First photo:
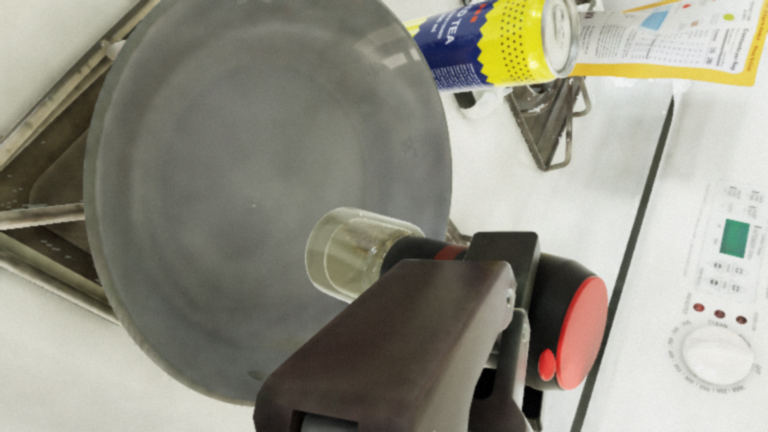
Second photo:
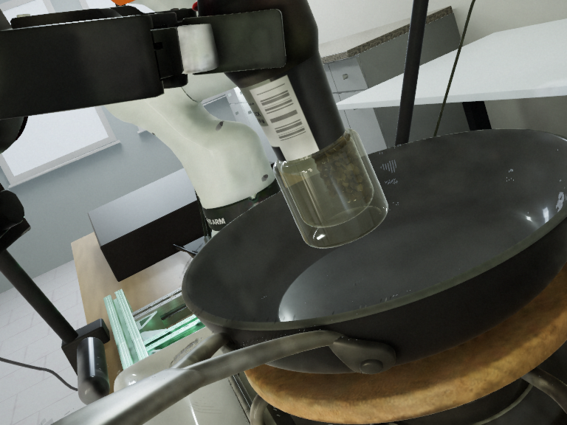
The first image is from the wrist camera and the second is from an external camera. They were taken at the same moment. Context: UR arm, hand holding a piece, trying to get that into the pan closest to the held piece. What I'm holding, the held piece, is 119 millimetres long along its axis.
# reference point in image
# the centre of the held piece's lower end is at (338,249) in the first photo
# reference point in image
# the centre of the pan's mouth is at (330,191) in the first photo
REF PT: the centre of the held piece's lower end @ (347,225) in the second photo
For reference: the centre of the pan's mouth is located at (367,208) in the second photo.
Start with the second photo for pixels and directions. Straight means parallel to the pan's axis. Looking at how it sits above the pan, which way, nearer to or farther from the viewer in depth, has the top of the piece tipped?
Toward the viewer

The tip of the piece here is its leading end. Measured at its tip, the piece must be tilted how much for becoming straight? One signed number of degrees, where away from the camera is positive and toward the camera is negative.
-4.0°

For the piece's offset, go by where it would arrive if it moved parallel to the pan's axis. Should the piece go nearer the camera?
No

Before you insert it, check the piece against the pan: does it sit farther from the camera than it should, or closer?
Closer

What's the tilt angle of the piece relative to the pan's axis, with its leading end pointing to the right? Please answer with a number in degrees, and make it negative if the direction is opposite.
3.3

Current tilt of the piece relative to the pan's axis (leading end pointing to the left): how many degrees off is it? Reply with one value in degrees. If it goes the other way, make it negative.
-3.3

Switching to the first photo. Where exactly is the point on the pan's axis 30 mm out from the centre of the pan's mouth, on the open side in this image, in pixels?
(375,195)

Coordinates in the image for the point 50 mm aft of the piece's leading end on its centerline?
(416,276)

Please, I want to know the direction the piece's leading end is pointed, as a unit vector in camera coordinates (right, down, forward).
[-0.72, -0.18, 0.67]

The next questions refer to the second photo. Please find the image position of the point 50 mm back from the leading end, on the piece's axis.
(305,130)

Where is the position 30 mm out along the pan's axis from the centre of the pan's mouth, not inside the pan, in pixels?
(348,154)

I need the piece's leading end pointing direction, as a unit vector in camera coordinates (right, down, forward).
[0.41, 0.84, 0.35]

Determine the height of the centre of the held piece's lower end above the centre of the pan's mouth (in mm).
4.0 mm

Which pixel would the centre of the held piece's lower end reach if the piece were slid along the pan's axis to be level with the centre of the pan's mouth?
(350,232)

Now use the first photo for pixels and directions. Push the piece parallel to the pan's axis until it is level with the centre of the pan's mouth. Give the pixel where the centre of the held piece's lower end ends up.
(332,247)

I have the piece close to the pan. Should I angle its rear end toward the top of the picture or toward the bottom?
Top
